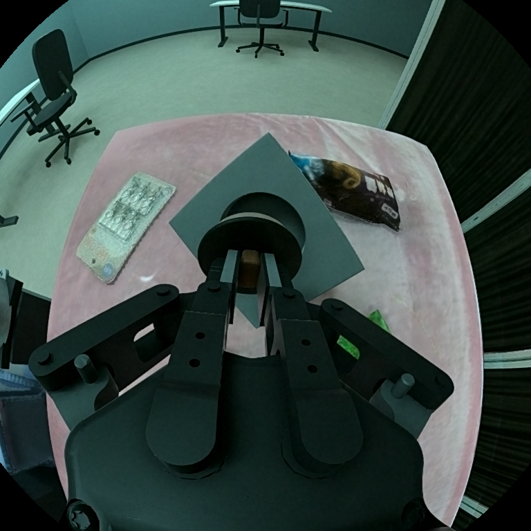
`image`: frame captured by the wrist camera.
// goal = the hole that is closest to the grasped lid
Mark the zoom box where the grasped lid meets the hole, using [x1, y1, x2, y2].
[140, 150, 330, 340]
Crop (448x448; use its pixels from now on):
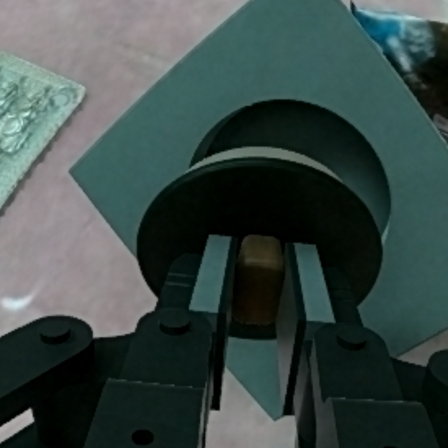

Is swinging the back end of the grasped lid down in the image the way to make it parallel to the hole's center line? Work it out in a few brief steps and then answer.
Leading end at x=260, y=228
20 mm back along its center line: x=257, y=285
If it were straight, that would be at x=238, y=255
The difference has a component of 31.3 px down in the image
At about 4.01 px/mm, that's 31.3 / 4.01 = 7.8 mm
Its back end leans asin(7.8 / 20) = 23° that way, so its leading end points up in the image
So: No

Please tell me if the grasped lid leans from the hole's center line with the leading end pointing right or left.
Left
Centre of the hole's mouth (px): x=283, y=205
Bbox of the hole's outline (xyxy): [185, 99, 391, 302]
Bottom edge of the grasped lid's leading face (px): x=264, y=294
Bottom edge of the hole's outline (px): x=284, y=302
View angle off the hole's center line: 20°
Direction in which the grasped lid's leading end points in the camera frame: [-0.01, -0.72, 0.70]
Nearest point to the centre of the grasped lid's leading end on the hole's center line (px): x=262, y=232
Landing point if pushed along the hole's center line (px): x=282, y=202
